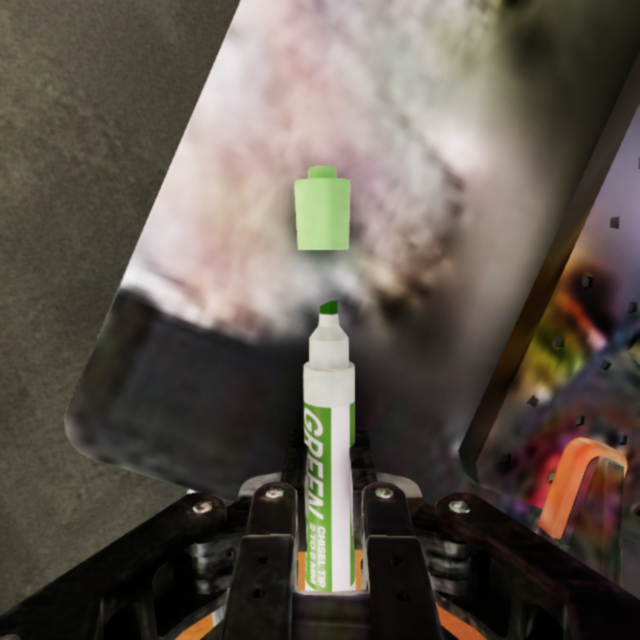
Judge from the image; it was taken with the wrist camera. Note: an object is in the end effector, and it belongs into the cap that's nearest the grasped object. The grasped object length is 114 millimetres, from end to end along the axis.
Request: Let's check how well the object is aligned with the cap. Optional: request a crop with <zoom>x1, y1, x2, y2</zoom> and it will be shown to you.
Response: <zoom>230, 220, 420, 410</zoom>
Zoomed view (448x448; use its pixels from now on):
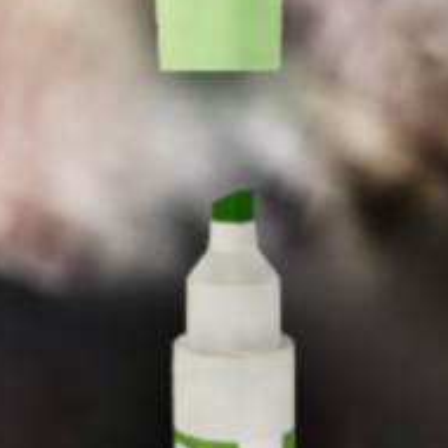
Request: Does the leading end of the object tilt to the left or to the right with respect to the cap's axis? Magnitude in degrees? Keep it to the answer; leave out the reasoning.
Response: 1 degree right
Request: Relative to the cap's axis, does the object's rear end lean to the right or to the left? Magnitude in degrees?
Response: 1 degree left
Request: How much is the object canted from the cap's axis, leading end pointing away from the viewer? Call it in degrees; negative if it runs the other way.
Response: 0
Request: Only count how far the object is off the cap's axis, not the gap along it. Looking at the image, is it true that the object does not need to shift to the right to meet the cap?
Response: Yes
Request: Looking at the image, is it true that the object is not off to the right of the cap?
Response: No
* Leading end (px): [235, 189]
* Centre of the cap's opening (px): [220, 69]
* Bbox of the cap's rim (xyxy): [173, 69, 266, 70]
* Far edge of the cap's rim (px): [220, 70]
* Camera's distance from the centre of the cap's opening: 16.4 cm
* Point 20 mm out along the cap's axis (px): [222, 208]
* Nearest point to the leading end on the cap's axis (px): [222, 182]
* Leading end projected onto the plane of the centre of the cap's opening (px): [233, 69]
